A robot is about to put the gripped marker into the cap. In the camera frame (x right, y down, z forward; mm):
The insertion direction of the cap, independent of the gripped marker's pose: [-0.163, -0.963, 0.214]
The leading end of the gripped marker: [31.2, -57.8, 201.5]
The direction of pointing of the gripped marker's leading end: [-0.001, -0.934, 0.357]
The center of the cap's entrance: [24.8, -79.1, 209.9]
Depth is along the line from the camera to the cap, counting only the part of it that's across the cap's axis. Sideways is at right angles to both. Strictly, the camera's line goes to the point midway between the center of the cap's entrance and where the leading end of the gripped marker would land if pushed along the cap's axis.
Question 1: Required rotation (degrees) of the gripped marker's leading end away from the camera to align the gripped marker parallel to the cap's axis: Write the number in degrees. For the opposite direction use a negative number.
-10
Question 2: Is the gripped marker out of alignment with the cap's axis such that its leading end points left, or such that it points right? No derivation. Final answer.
right
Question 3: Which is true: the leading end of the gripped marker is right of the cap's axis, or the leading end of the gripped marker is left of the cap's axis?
right
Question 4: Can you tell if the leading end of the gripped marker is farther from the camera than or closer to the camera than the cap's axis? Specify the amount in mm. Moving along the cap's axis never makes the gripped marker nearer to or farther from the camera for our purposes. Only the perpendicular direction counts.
closer, 2.8 mm
